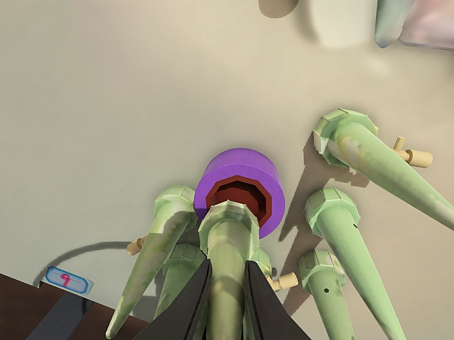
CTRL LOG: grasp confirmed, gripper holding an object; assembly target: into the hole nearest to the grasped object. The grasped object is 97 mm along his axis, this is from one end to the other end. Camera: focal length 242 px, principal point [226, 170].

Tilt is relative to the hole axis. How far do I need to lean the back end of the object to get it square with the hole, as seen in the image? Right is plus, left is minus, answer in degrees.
-2°

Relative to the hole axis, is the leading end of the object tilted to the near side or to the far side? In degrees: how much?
14° to the far side

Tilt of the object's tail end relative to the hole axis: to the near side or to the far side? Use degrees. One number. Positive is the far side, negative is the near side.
-14

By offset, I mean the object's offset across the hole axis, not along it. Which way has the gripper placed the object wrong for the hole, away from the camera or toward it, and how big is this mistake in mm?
Away from the camera, 8.9 mm.

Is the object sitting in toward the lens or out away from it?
out
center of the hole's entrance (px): [238, 206]
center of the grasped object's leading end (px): [229, 227]
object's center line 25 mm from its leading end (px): [228, 248]
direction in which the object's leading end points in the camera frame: [0.03, -0.16, 0.99]
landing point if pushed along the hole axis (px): [231, 218]
